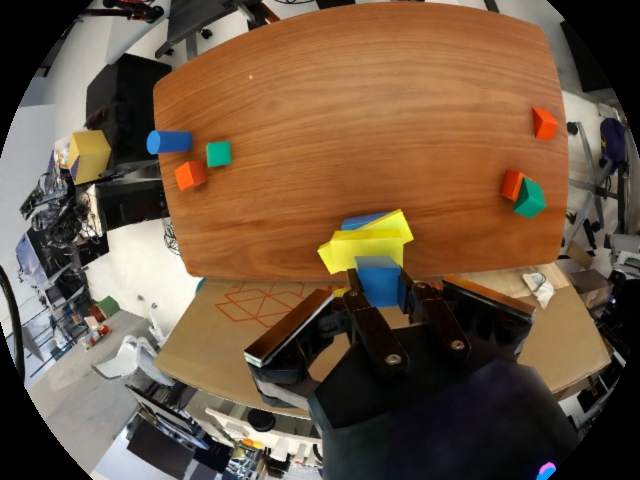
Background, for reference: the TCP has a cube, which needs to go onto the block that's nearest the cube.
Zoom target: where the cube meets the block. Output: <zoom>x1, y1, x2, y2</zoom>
<zoom>290, 210, 430, 350</zoom>
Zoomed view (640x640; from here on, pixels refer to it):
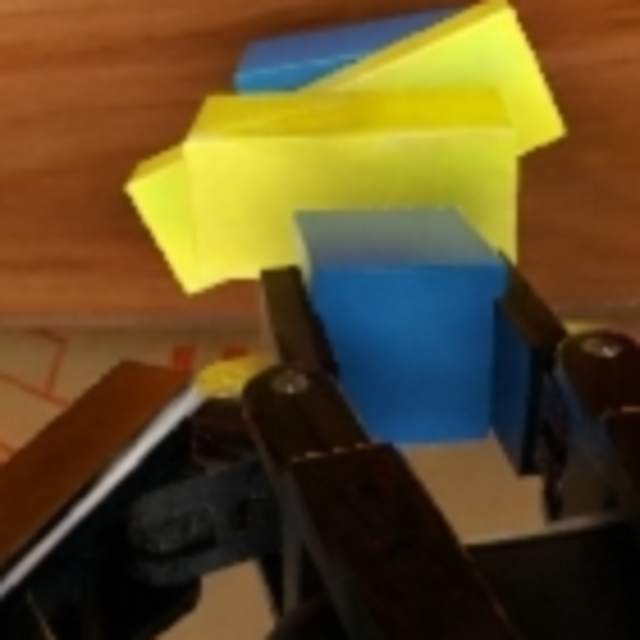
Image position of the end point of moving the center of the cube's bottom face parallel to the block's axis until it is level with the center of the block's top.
(373, 259)
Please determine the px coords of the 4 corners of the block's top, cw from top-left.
(181, 140), (519, 130), (515, 276), (195, 281)
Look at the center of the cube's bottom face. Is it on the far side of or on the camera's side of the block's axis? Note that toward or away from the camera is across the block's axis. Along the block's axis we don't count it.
far side
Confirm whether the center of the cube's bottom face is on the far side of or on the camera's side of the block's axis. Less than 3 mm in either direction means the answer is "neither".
far side
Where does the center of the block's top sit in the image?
(352, 210)
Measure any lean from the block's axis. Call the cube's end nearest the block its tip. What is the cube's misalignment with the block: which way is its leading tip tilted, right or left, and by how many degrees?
Left, 11 degrees
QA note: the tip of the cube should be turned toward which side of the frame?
Right
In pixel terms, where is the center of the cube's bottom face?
(372, 289)
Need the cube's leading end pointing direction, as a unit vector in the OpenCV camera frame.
[0.03, -0.24, 0.97]
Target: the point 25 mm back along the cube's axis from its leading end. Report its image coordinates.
(401, 350)
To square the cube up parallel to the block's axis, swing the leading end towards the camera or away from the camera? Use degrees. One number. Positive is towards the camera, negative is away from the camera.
6
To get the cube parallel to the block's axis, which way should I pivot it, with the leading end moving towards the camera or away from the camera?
towards
